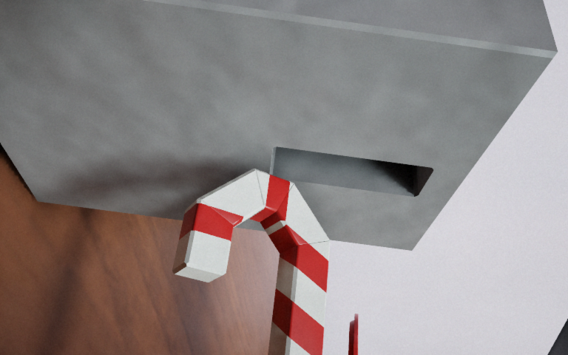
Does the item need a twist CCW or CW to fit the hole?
It needs a 25° twist CCW.

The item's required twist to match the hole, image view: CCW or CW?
CCW

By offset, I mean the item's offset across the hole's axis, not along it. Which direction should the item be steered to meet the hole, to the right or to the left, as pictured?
It should be steered to the right.

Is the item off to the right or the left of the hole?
It's off to the left.

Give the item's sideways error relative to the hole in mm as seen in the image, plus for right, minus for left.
-14.3 mm

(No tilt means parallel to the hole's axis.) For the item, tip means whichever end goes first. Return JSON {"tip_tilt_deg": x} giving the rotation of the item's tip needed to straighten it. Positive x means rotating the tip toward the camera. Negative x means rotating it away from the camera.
{"tip_tilt_deg": -6}
